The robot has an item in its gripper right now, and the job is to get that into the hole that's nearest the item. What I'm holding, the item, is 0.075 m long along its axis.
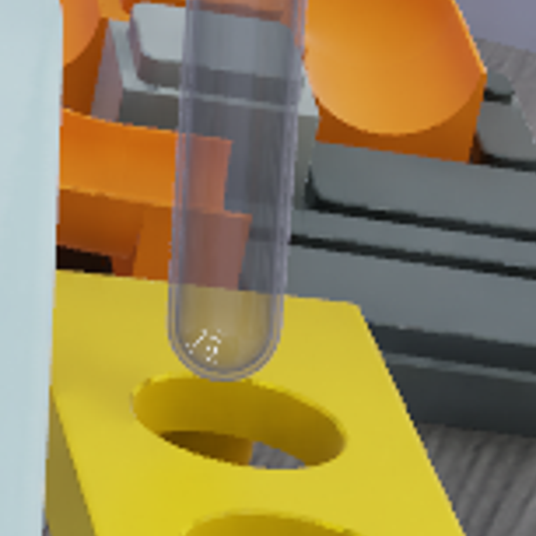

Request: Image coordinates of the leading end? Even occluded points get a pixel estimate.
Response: (220, 378)

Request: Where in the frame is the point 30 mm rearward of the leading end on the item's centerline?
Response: (240, 88)

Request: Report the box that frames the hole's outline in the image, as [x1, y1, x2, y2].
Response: [132, 373, 344, 467]

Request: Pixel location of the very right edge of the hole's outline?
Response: (344, 442)

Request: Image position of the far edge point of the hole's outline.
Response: (247, 378)

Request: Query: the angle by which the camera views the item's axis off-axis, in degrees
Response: 71.5°

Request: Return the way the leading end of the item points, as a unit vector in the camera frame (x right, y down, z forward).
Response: [-0.05, 0.95, 0.29]

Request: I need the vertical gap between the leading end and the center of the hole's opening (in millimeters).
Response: 5.4 mm

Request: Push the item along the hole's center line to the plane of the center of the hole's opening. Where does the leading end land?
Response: (210, 427)

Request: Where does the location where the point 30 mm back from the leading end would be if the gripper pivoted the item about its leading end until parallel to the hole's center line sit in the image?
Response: (278, 100)

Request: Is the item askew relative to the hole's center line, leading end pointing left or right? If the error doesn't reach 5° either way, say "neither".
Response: Right

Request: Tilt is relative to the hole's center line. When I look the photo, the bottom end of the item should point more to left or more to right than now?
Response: left

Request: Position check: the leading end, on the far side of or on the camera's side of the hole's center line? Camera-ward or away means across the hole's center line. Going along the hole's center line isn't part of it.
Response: Camera's side
